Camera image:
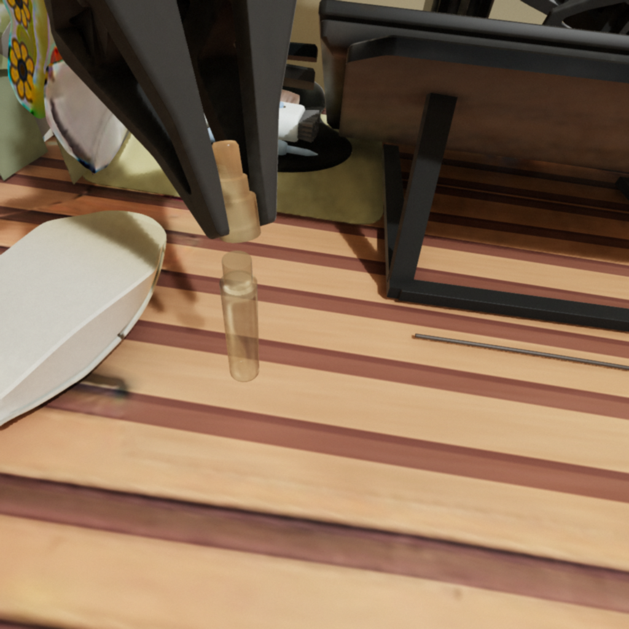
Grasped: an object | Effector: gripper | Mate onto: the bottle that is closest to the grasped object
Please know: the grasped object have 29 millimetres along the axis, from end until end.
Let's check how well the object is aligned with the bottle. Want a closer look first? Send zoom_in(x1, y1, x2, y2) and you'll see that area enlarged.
zoom_in(150, 130, 320, 300)
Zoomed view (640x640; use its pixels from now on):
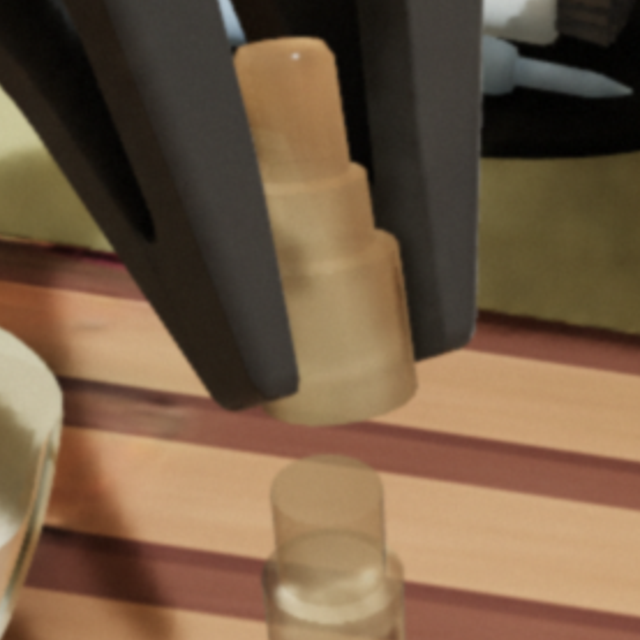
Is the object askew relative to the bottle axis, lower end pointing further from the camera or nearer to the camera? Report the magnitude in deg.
Nearer, 14°
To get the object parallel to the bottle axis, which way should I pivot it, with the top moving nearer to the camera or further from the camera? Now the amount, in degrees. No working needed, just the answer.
Nearer, 14°
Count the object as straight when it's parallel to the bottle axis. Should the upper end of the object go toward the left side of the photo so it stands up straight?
No
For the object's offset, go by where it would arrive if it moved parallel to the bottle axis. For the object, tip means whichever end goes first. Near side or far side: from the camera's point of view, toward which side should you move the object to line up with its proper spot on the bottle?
Near side
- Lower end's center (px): (339,394)
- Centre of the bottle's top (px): (327,489)
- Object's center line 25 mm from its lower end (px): (290,99)
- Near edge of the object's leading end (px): (339,425)
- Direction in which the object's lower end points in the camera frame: [0.05, 0.83, 0.55]
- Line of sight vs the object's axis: 69°
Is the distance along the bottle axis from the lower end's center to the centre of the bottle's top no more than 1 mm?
No
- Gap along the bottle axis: 1.01 cm
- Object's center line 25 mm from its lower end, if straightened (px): (326,125)
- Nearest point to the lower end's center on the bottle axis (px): (321,400)
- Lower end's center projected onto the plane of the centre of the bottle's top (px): (344,483)
